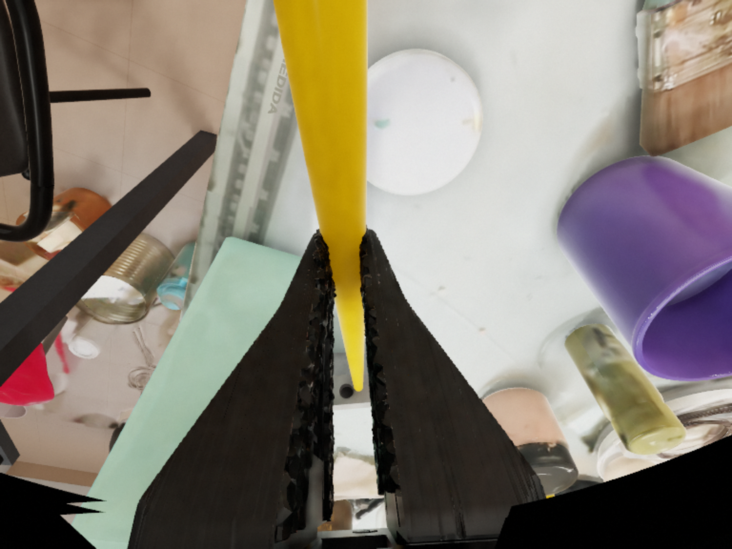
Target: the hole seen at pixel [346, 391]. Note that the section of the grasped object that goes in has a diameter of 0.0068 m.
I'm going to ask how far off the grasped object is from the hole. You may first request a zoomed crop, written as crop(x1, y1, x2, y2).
crop(320, 360, 420, 460)
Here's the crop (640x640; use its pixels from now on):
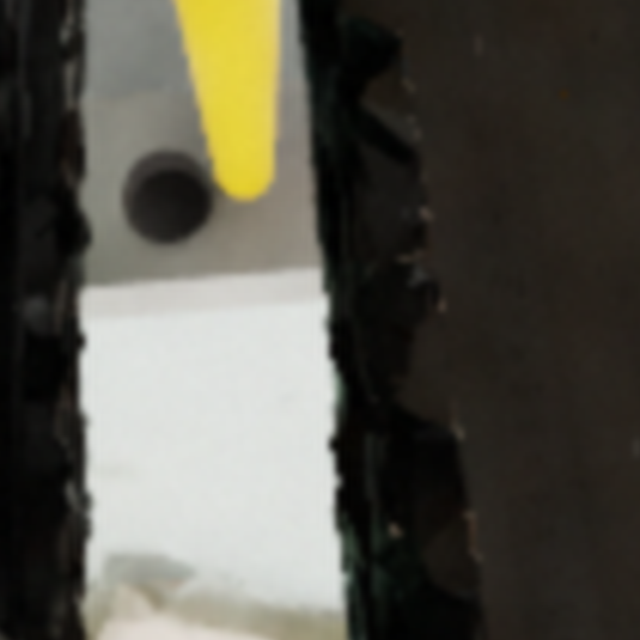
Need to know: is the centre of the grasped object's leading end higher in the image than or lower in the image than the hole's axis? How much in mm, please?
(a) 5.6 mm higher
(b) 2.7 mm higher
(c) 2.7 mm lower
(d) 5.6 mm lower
b
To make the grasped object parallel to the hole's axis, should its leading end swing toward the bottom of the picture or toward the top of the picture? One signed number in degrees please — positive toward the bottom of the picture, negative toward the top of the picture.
-6
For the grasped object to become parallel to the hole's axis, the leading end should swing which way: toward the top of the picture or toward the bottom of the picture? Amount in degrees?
Up, 6°
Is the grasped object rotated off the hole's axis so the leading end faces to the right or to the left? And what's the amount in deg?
Right, 1°
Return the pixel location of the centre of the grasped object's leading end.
[244, 167]
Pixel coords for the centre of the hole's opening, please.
[167, 196]
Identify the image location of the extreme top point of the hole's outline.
[168, 149]
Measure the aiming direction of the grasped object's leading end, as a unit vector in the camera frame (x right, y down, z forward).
[0.01, 0.52, 0.85]
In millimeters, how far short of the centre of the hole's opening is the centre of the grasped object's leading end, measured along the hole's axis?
Unclear from nearly end-on: roughly 0 to 16 mm. A side view would settle it.
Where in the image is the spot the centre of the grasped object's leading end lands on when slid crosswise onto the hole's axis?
[166, 194]
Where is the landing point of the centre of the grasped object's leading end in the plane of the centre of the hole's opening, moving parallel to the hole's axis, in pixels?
[244, 169]
